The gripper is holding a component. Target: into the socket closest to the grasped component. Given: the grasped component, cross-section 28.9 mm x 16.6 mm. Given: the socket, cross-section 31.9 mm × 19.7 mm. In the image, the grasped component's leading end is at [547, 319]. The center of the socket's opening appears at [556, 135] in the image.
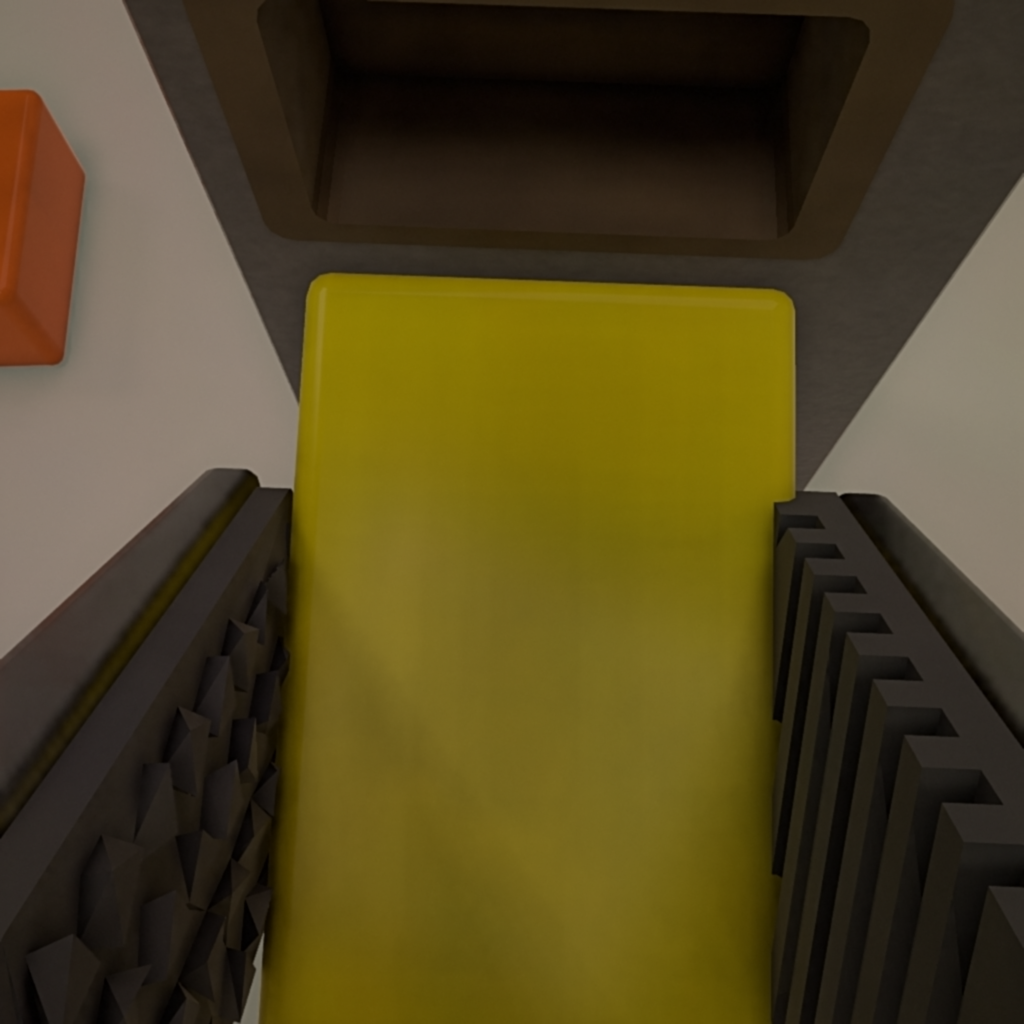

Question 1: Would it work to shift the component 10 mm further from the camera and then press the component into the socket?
No. That move goes the wrong way. Tilt the component's rear end 11 degrees nearer to the camera, pivoting on its leading end. Move the component 10 mm nearer to the camera. Then guide it straight in.
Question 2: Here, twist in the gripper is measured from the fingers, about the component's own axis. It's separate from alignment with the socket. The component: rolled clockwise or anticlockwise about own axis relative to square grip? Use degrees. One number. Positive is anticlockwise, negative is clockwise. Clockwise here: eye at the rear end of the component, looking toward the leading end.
-1
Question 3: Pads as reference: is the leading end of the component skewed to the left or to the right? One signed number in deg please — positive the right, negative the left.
0
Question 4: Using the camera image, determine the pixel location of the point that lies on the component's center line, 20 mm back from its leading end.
[537, 626]
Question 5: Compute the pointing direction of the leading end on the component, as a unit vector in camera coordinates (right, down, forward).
[0.04, -0.99, 0.15]
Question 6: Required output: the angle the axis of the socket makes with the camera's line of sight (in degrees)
51 degrees
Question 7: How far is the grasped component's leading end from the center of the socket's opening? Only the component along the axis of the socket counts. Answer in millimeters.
7 mm
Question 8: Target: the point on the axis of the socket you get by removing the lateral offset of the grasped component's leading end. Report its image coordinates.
[552, 233]
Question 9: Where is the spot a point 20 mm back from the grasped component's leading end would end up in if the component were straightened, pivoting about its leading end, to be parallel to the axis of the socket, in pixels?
[535, 616]
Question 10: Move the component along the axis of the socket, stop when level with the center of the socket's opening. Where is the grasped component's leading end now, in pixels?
[550, 231]
